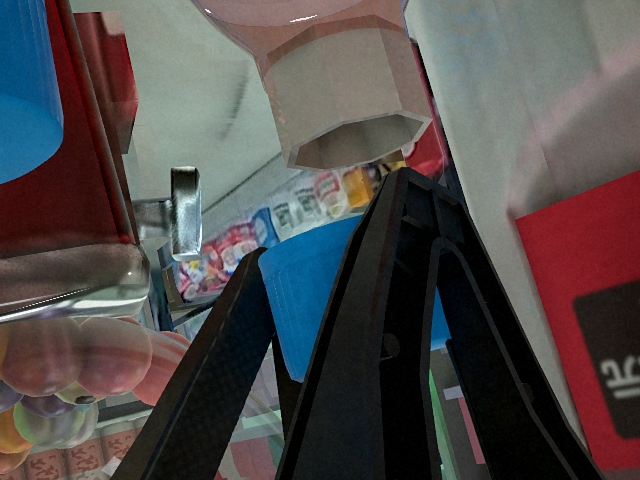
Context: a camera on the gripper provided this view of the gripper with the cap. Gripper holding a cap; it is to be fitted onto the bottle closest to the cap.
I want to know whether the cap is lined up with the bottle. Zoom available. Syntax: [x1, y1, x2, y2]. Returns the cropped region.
[210, 0, 590, 380]
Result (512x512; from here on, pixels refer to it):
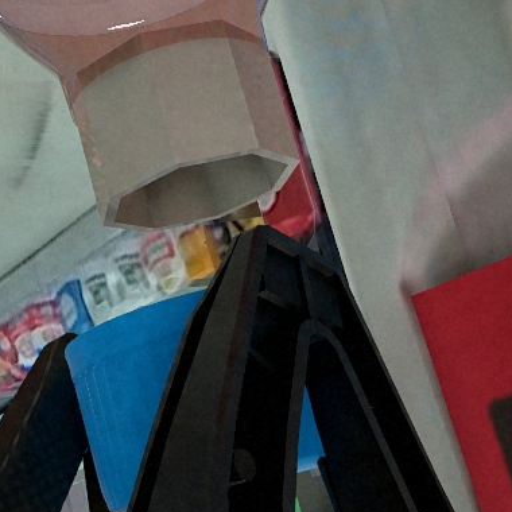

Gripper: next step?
Move the cap 4.6 mm to the right and 3.6 mm further from the camera. Then push it straight on.
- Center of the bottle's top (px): x=199, y=193
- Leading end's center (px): x=195, y=321
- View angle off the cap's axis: 79 degrees
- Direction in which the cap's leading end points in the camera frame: [-0.24, -0.95, 0.20]
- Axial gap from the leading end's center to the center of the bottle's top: 16.0 mm
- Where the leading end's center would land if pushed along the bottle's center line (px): x=160, y=195
